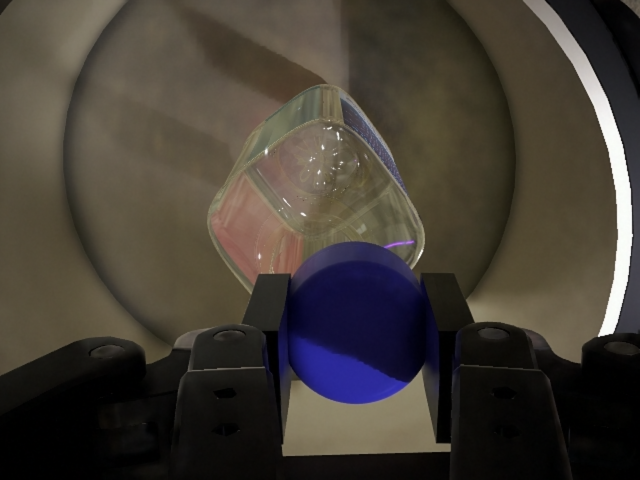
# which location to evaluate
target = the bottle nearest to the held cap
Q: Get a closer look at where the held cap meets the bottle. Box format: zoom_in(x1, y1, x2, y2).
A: zoom_in(160, 150, 480, 470)
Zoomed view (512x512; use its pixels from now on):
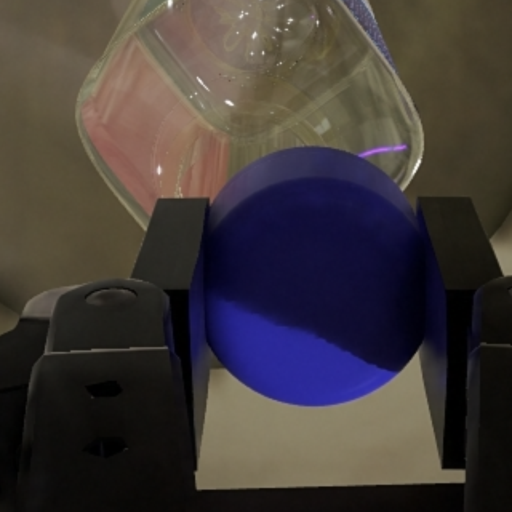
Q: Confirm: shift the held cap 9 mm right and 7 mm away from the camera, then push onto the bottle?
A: No. That move goes the wrong way. Tilt the held cap's tail end 4.9 degrees away from the camera, pivoting on its leading end. Move the held cap 9 mm left and 7 mm away from the camera. Then push it straight on.
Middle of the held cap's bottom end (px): (310, 254)
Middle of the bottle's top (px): (247, 213)
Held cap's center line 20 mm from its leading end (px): (315, 304)
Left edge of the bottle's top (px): (171, 215)
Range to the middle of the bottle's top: 20.5 cm
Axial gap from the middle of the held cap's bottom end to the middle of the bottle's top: 35 mm
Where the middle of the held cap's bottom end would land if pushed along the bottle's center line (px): (302, 173)
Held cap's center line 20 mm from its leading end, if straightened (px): (316, 317)
